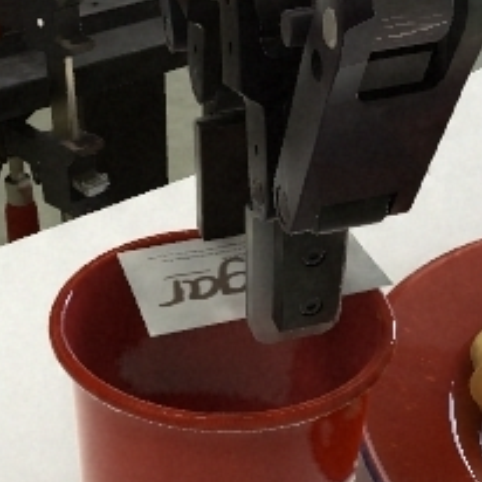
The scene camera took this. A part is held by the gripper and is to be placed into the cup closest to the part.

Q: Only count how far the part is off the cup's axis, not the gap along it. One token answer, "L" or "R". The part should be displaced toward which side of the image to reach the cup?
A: L
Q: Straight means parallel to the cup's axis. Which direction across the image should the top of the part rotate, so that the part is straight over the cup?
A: Right
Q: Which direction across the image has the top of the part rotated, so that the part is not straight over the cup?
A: Left
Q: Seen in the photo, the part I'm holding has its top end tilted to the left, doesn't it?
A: Yes
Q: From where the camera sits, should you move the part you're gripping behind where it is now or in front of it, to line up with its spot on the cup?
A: Behind
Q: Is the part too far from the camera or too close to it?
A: Too close to the camera, by 2 mm.
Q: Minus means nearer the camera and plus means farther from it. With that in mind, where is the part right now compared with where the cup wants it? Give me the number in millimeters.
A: -2 mm
